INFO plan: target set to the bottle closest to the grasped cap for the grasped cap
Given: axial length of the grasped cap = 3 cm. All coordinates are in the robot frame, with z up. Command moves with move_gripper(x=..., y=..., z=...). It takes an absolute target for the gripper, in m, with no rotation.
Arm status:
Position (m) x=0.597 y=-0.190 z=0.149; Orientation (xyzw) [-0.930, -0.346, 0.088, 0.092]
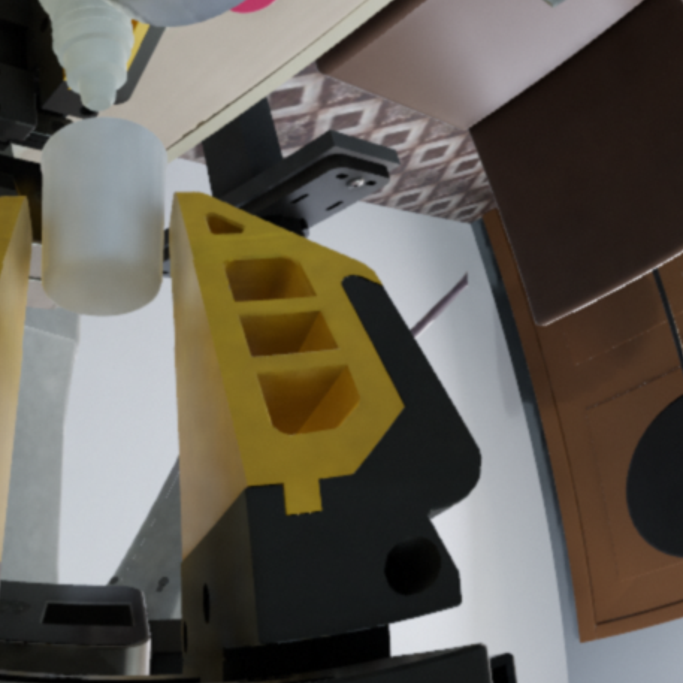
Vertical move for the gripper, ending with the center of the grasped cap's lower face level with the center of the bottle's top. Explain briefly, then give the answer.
Now at x=0.597 y=-0.190 z=0.149
Move by x=0.000 y=0.000 z=-0.013
x: 0.597 + 0.000 = 0.597
y: -0.190 + 0.000 = -0.190
z: 0.149 - 0.013 = 0.136
Final answer: move_gripper(x=0.597, y=-0.190, z=0.136)
